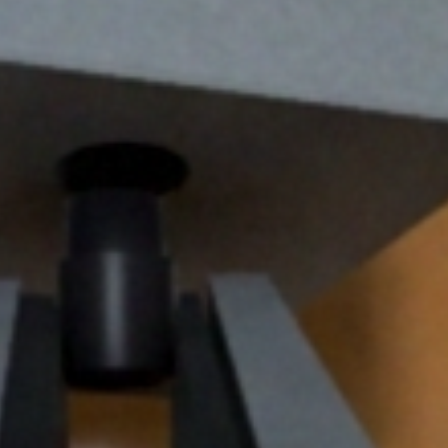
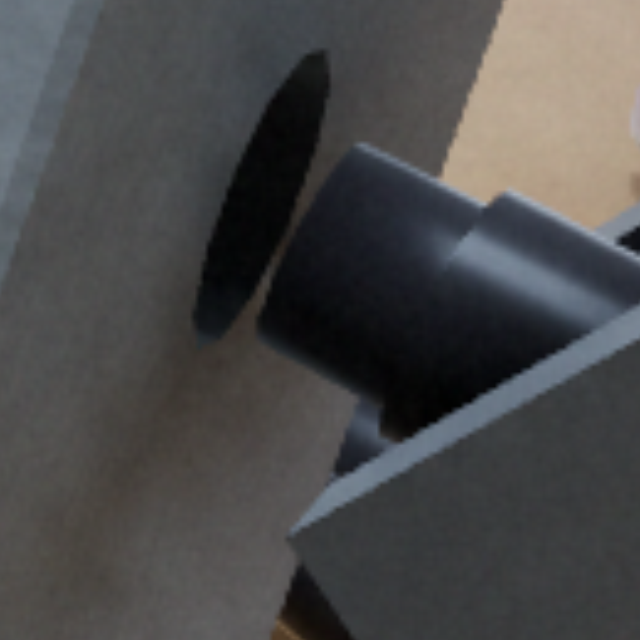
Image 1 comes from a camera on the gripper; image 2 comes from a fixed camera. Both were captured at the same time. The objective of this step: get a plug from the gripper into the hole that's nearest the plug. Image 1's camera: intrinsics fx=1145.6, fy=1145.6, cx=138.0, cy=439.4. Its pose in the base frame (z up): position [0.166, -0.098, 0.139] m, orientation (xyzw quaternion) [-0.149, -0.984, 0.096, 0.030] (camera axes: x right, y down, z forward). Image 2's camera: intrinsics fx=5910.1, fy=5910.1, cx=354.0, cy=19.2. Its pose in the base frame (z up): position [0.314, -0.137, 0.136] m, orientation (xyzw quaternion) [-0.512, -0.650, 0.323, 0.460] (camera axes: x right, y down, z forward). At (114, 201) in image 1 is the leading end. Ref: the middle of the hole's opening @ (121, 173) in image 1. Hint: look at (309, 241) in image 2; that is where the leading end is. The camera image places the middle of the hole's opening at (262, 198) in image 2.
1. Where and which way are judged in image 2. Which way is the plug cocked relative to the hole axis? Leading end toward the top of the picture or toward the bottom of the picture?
up
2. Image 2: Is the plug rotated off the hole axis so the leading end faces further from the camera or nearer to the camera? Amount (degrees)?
nearer, 3.0 degrees
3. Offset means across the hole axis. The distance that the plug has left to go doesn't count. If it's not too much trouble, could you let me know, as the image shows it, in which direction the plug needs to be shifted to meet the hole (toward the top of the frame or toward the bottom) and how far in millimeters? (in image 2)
Toward the top of the frame, 1 mm
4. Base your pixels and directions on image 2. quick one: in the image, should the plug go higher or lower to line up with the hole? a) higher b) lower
a
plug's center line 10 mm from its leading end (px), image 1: (117, 347)
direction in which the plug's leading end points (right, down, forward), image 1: [-0.02, -1.00, 0.09]
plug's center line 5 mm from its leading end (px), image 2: (459, 319)
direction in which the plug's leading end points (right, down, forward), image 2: [-0.88, -0.45, 0.16]
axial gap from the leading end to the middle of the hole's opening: 2 mm
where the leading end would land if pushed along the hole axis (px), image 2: (252, 218)
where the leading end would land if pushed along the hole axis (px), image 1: (113, 176)
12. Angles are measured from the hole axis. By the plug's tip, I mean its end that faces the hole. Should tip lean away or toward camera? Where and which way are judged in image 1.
away
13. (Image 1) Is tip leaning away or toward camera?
toward
